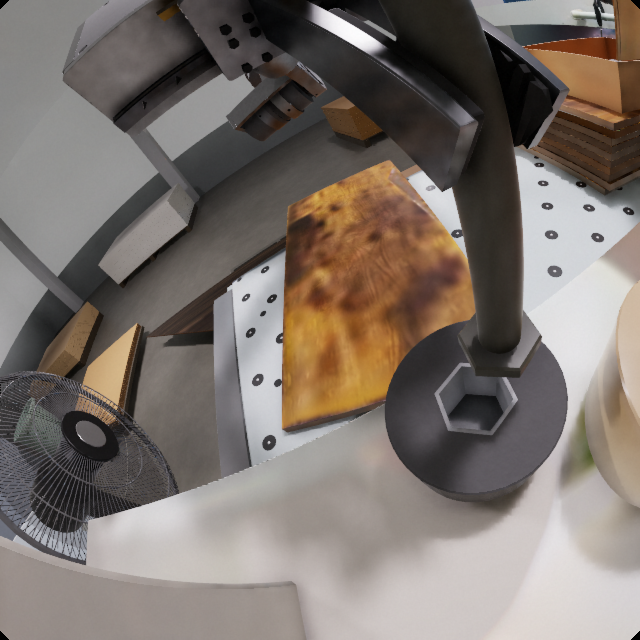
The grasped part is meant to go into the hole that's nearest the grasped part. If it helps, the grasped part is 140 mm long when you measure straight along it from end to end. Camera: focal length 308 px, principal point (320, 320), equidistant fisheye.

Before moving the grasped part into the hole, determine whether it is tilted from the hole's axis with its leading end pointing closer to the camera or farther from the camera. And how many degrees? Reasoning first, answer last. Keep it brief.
If it were straight, the grasped part would be seen about 32° from end-on
It's seen about 33° from end-on
Its top leans 33 - 32 = 1° farther from the camera, so its leading end points closer to the camera
=> Closer, 1°
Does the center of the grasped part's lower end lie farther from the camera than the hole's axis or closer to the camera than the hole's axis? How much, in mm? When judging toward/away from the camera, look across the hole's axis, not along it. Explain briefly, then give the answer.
Leading end at (499, 344), hole at (475, 396)
Gap along the axis ≈ 26.9 mm
Pushed straight in, it lands at (498, 375)
Its miss has a component of 20.4 px farther from the camera
Scale that way ≈ 1.98 px/mm
Offset = 20.4 / 1.98 = 10.3 mm
=> Farther, 10.3 mm
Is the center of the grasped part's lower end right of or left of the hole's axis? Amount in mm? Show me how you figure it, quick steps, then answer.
Leading end at (499, 344), hole at (475, 396)
Gap along the axis ≈ 26.9 mm
Pushed straight in, it lands at (498, 375)
Its miss has a component of 23.1 px right
Scale that way ≈ 2.09 px/mm
Offset = 23.1 / 2.09 = 11.1 mm
=> Right, 11.1 mm
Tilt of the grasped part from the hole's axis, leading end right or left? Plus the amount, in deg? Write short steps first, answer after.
Leading end at (499, 344)
50 mm back along its center line: (493, 245)
If it were straight, that would be at (495, 245)
The difference has a component of 2.1 px left
At about 3.46 px/mm, that's 2.1 / 3.46 = 0.6 mm
Its top leans asin(0.6 / 50) = 1° that way, so its leading end points right
=> Right, 1°
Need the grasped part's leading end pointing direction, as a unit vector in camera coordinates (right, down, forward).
[0.46, 0.60, 0.65]
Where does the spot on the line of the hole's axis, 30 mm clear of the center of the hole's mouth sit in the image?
(472, 365)
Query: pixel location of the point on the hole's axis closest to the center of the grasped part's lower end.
(473, 369)
